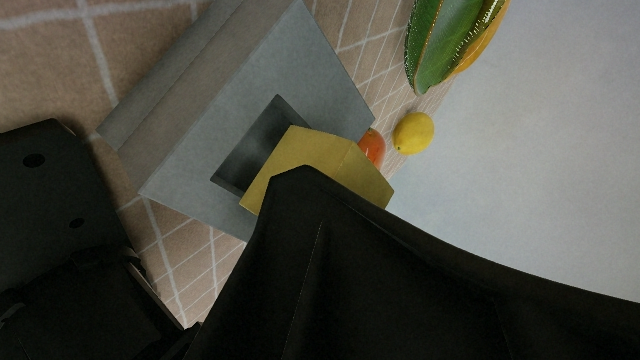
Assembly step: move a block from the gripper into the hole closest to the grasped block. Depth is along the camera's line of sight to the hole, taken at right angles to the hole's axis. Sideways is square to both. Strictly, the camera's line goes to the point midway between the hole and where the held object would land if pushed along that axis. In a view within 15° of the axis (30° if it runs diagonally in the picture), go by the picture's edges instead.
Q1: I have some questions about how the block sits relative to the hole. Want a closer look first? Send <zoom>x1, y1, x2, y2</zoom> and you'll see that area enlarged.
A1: <zoom>110, 70, 360, 320</zoom>
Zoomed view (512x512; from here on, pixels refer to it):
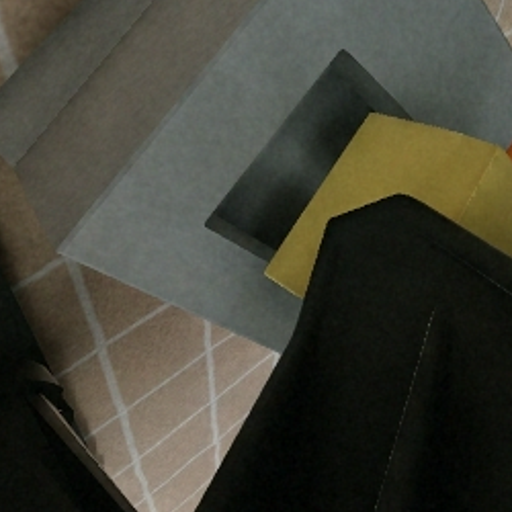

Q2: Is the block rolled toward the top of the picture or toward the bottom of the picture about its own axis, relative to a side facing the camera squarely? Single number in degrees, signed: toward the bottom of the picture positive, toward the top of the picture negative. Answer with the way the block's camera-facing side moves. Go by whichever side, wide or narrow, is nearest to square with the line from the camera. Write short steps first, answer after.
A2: Across its leading end, its midline runs from (324, 309) to (419, 159)
Square to the camera, that would run from (336, 314) to (410, 151)
So it's rolled about 11° toward the top of the picture
Answer: -11

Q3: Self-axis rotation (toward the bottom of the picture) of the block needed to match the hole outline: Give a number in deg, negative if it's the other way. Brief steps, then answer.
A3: Across its leading end, its midline runs from (324, 309) to (419, 159)
Matched to the hole, that would run from (325, 310) to (419, 158)
So it's rolled about 0°
Answer: 0

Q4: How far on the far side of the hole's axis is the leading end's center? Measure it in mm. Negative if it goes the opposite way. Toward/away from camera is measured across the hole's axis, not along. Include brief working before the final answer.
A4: Leading end at (373, 232), hole at (344, 190)
Gap along the axis ≈ 5.2 mm
Pushed straight in, it lands at (359, 222)
Its miss has a component of 30.7 px further from the camera
Scale that way ≈ 3.82 px/mm
Offset = 30.7 / 3.82 = 8.0 mm
Answer: +8.0
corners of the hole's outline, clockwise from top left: (345, 43), (453, 163), (343, 308), (201, 224)
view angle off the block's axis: 43°
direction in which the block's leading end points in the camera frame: [-0.69, -0.27, 0.67]
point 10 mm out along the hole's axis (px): (373, 209)
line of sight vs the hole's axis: 39°
